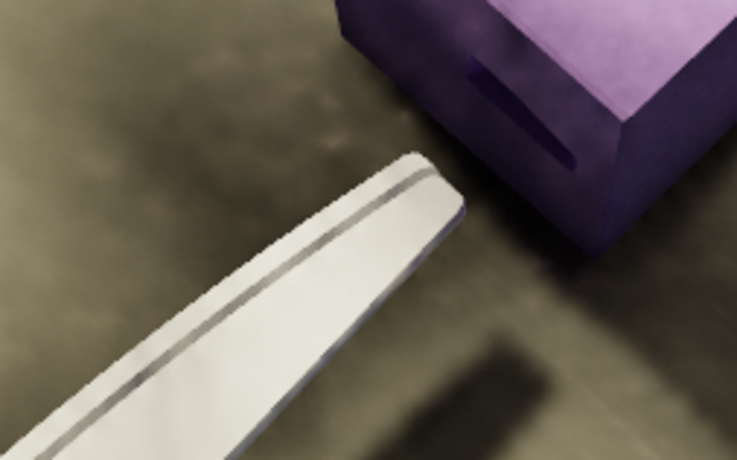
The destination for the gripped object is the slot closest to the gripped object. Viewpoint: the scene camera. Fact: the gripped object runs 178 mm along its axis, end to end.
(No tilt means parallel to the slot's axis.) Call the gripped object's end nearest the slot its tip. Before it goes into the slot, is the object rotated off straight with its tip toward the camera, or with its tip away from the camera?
It's rotated with its tip away from the camera.
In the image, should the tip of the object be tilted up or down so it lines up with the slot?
up
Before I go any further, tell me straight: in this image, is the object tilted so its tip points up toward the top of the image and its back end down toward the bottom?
No
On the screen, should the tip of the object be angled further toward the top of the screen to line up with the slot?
Yes
